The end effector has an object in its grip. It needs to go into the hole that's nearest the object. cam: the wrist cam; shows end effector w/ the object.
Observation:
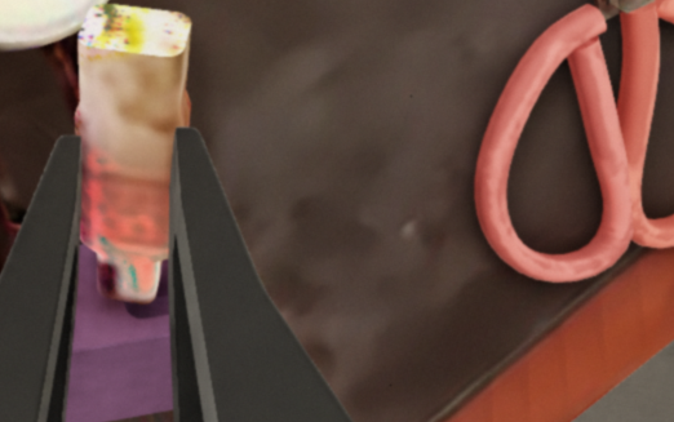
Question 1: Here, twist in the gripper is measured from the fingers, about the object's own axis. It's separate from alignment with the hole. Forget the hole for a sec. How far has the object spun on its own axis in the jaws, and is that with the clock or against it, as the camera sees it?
11.3 degrees with the clock
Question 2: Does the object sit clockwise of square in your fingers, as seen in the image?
Yes
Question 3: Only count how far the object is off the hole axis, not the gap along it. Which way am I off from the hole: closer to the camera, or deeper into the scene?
Closer to the camera.
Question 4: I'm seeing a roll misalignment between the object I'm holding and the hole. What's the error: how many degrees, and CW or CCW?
24.1° CW
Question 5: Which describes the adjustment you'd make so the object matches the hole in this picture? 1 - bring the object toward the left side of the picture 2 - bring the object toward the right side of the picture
2
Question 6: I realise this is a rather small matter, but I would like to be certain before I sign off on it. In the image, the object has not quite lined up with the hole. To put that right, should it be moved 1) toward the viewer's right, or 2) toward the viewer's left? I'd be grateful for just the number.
1
